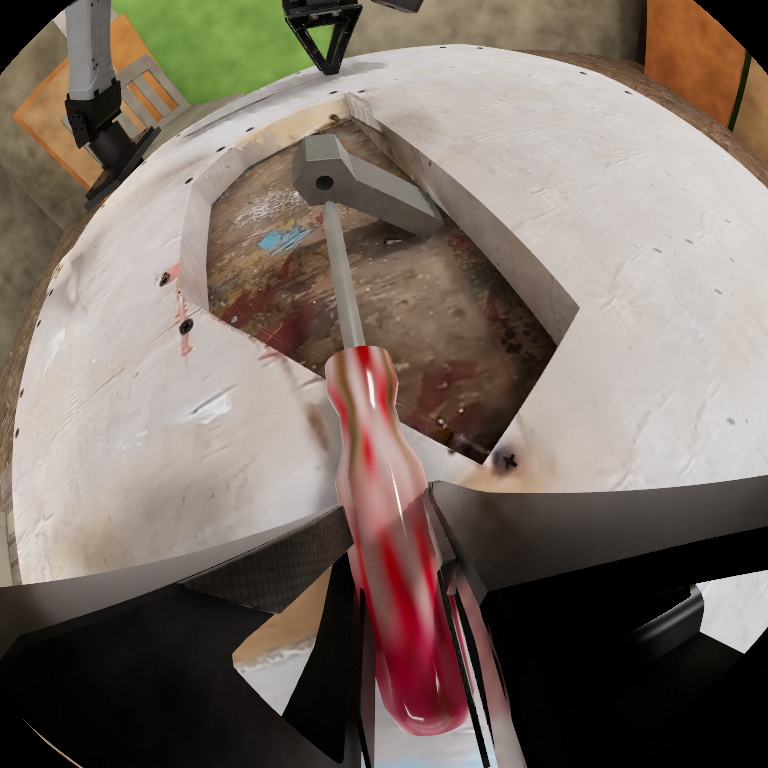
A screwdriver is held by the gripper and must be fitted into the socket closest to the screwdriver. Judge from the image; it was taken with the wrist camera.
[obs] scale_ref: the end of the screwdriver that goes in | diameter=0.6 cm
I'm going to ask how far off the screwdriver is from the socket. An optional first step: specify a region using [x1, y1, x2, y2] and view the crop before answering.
[270, 140, 380, 250]
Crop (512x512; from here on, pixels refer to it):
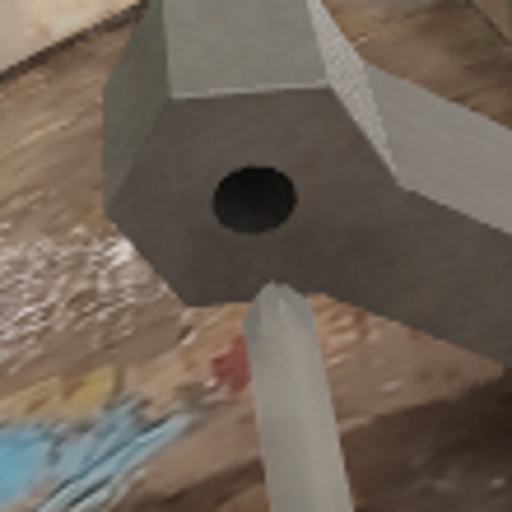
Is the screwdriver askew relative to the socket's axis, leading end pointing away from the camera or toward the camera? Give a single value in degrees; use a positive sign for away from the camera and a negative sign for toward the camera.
-1
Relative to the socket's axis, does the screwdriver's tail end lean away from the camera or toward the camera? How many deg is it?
Away, 1°
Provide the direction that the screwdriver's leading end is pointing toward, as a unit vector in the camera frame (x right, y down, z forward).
[-0.20, -0.89, 0.40]
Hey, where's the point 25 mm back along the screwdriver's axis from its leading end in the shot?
[304, 473]
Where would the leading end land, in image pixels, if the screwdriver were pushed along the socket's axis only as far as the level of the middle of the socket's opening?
[261, 223]
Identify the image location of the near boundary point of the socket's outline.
[248, 165]
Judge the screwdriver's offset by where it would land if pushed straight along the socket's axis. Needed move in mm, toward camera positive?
2.6 mm
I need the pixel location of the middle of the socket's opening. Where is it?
[254, 200]
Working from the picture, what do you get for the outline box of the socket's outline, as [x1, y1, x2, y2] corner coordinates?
[212, 165, 296, 234]
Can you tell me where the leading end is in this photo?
[273, 291]
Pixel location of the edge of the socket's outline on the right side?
[296, 192]
